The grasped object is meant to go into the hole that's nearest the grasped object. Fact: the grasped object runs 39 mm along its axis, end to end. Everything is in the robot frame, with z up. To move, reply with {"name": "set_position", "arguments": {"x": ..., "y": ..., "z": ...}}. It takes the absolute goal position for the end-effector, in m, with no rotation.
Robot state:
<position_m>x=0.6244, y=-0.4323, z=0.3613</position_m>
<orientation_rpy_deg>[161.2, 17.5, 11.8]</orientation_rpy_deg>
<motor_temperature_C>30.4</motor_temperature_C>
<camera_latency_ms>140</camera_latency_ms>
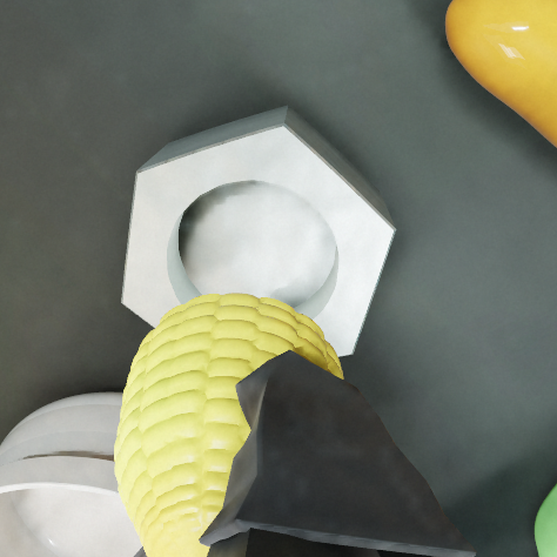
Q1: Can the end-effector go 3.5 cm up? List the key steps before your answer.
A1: Now at x=0.6244, y=-0.4323, z=0.3613
Move by x=0.0000, y=0.0000, z=0.0350
x: 0.6244 + 0.0000 = 0.6244
y: -0.4323 + 0.0000 = -0.4323
z: 0.3613 + 0.0350 = 0.3963
=> {"name": "set_position", "arguments": {"x": 0.6244, "y": -0.4323, "z": 0.3963}}
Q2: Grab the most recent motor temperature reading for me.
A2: 30.4 C
